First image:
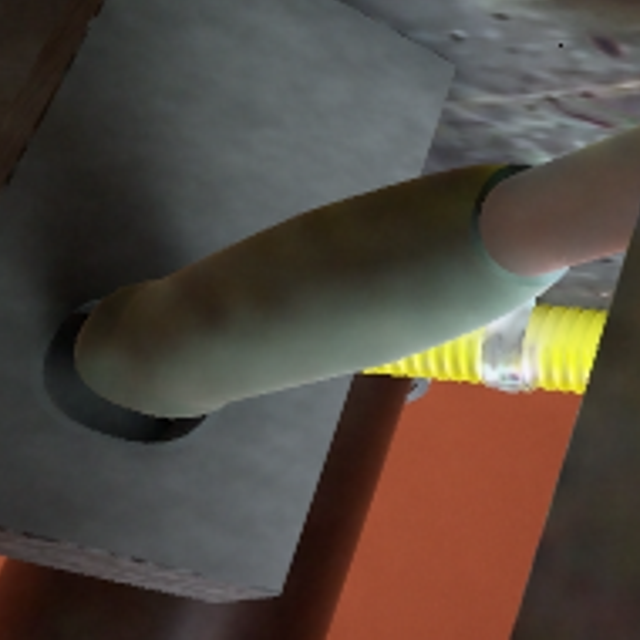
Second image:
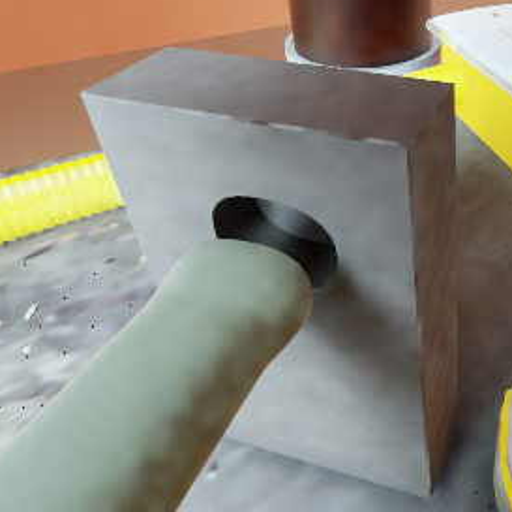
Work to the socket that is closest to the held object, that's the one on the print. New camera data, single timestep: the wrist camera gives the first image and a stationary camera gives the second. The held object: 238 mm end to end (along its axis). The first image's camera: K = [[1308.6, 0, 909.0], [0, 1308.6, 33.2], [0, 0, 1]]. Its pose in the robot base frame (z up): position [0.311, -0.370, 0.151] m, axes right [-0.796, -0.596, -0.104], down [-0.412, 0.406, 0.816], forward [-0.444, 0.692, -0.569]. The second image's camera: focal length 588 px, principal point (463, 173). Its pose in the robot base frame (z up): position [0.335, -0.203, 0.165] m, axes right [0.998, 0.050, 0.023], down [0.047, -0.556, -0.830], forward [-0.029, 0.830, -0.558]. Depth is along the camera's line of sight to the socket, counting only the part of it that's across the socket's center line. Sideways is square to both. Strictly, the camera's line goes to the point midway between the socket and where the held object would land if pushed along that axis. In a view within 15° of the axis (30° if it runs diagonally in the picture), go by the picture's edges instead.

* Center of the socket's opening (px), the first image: (137, 369)
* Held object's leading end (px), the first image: (157, 353)
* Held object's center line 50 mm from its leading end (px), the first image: (269, 316)
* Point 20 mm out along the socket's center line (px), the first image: (190, 351)
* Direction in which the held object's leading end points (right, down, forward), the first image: [-0.70, 0.27, 0.66]
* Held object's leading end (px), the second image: (255, 277)
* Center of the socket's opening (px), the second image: (274, 243)
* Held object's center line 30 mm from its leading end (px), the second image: (155, 401)
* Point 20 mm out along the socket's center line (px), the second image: (214, 313)
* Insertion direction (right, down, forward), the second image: [0.29, -0.53, 0.80]
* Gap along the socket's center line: 8.9 mm
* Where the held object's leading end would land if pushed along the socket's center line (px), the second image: (279, 248)
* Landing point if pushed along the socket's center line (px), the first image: (134, 361)

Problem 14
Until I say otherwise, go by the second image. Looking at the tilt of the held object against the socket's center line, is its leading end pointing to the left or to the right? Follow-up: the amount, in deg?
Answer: Left, 1 degree

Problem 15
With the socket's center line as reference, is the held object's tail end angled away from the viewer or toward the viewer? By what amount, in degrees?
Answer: Toward, 7 degrees

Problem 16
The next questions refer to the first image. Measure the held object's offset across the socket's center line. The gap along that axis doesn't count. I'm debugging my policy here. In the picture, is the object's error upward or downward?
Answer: Upward
